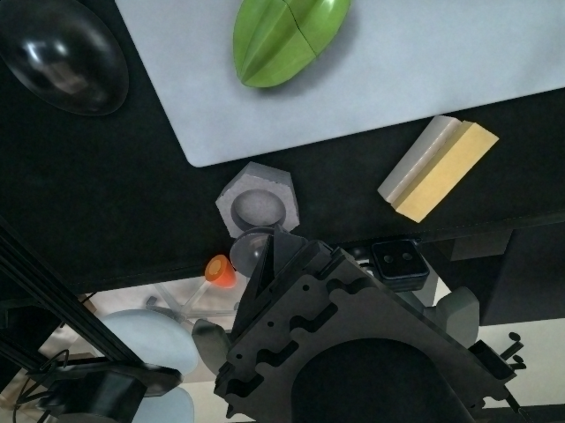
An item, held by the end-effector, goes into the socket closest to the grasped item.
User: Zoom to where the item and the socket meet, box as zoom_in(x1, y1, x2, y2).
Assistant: zoom_in(200, 160, 330, 290)
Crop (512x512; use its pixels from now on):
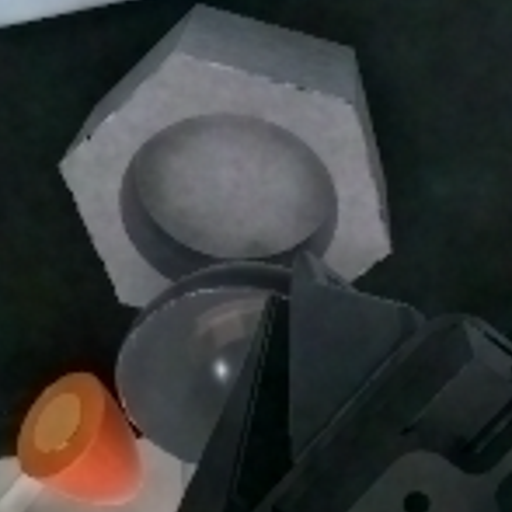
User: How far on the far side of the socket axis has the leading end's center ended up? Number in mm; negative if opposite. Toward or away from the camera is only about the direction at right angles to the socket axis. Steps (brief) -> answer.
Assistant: Leading end at (256, 306), socket at (228, 211)
Gap along the axis ≈ 7.8 mm
Pushed straight in, it lands at (259, 285)
Its miss has a component of 68.2 px to the far side
Scale that way ≈ 3.65 px/mm
Offset = 68.2 / 3.65 = 18.7 mm
Final answer: 18.7
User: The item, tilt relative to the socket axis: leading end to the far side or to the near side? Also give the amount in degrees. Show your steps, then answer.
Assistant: If it were straight, the item would be seen about 38° from end-on
It's seen about 39° from end-on
Its tail end leans 39 - 38 = 1° to the far side, so its leading end points to the near side
Final answer: Near side, 1°
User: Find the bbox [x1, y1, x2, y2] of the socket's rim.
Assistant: [119, 113, 338, 297]
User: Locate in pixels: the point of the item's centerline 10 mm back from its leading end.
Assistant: (252, 335)
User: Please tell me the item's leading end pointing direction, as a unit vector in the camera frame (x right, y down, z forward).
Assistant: [0.03, -0.53, 0.85]
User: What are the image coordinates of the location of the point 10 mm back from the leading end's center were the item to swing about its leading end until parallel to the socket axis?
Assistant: (252, 334)
